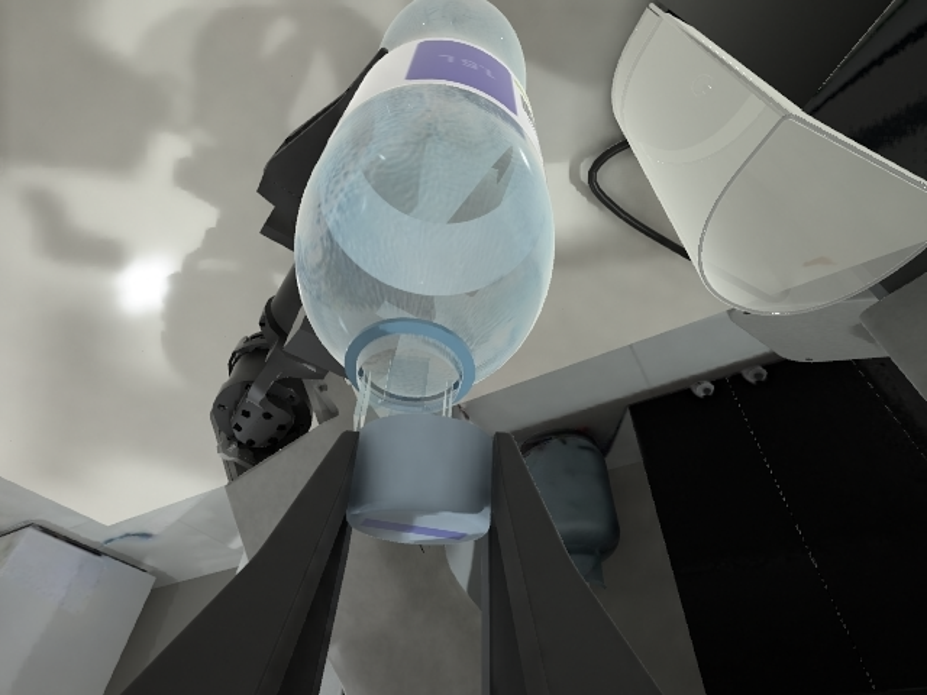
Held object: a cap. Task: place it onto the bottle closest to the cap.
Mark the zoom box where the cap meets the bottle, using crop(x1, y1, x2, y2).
crop(330, 330, 580, 580)
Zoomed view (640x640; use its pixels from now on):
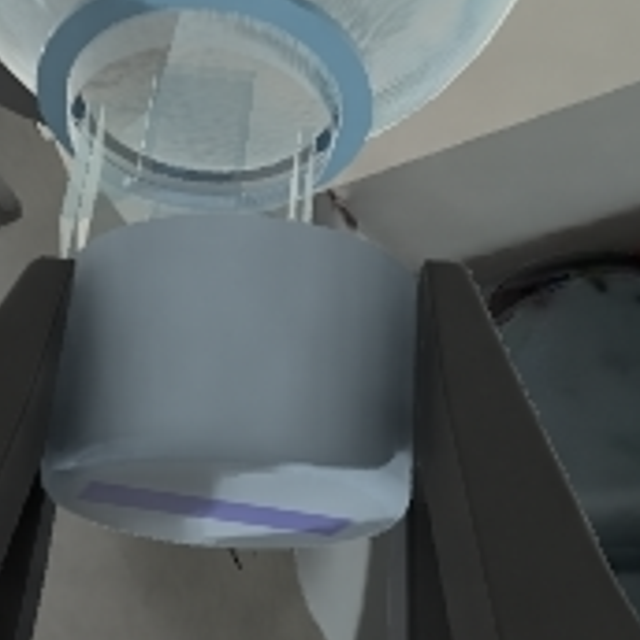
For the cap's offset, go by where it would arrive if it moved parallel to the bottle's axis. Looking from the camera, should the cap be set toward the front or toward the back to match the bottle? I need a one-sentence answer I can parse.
It should be set toward the back.
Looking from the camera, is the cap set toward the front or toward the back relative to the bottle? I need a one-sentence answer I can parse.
It is set toward the front.
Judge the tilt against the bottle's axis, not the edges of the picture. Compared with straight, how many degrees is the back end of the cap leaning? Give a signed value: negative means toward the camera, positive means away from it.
+12°
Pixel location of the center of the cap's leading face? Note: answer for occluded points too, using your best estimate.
(245, 291)
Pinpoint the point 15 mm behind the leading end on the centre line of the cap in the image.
(228, 476)
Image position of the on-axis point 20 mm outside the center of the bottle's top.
(153, 473)
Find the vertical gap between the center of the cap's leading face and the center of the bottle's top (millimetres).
5.7 mm
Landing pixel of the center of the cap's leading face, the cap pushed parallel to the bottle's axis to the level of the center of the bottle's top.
(250, 236)
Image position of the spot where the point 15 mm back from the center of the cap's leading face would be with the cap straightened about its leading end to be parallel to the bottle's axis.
(229, 460)
